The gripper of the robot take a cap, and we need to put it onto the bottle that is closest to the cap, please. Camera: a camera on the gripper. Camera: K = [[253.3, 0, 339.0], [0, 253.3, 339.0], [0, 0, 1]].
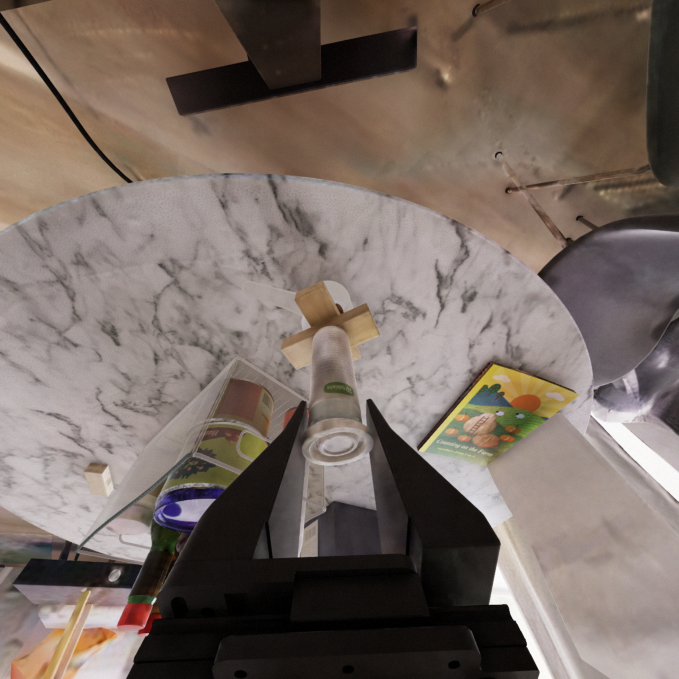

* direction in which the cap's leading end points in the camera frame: [-0.03, -0.60, 0.80]
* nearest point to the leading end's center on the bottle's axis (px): (336, 438)
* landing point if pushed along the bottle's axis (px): (336, 428)
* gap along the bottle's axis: 4.1 mm
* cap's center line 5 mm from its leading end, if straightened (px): (337, 444)
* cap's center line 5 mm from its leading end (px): (337, 445)
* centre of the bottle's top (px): (335, 431)
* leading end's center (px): (337, 435)

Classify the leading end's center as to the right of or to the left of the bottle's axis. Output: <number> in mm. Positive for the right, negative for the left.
0.6

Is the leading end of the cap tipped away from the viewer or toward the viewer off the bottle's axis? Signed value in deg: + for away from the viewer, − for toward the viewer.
-3

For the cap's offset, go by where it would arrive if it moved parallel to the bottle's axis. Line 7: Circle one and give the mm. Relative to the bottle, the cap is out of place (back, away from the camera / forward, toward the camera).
Forward, toward the camera, 2.1 mm

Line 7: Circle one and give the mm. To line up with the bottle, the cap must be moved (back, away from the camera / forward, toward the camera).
Back, away from the camera, 2.1 mm
